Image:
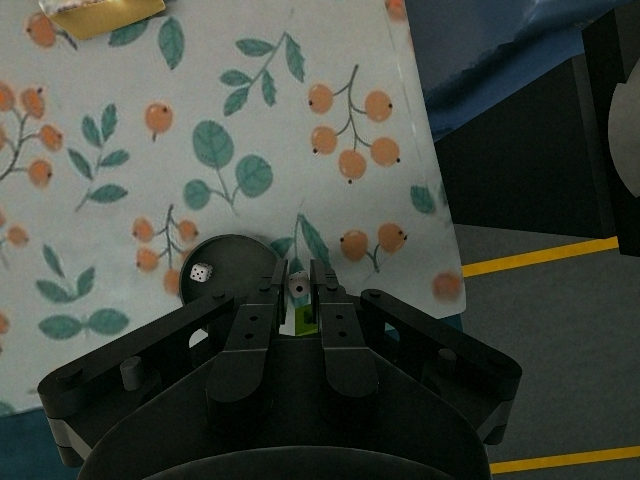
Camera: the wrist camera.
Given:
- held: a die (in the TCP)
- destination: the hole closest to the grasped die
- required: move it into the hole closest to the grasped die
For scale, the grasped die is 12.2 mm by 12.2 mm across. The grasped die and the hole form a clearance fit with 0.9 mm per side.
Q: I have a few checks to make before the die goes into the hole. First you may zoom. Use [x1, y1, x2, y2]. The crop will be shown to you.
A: [270, 270, 370, 370]
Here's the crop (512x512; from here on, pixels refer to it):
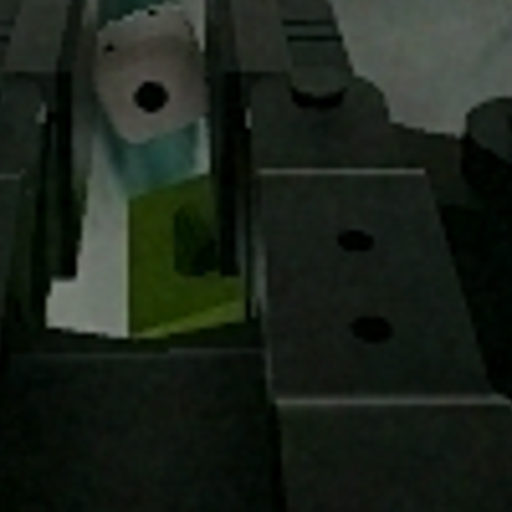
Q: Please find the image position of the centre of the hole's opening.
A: (225, 226)
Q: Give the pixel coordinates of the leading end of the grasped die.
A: (171, 113)
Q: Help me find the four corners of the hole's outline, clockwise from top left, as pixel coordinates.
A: (171, 207), (272, 172), (284, 246), (174, 284)
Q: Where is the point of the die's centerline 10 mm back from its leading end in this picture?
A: (139, 45)
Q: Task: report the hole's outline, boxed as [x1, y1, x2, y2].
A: [171, 172, 284, 284]
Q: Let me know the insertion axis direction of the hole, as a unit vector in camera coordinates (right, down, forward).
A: [0.33, 0.85, 0.41]
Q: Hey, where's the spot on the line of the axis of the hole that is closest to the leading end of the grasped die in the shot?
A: (178, 123)
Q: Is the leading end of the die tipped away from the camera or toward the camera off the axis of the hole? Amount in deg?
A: Toward, 6°
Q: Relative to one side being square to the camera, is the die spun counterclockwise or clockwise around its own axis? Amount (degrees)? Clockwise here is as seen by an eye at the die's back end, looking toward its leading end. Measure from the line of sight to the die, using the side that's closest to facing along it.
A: Clockwise, 12°
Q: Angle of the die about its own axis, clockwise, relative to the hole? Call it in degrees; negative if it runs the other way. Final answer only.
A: 0
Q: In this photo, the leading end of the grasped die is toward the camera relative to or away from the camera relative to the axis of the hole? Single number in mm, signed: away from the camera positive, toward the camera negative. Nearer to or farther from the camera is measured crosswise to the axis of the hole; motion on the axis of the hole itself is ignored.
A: 2
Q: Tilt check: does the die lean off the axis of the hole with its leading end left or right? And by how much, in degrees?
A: Right, 1°
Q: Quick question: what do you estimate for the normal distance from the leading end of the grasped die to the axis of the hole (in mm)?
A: 2 mm
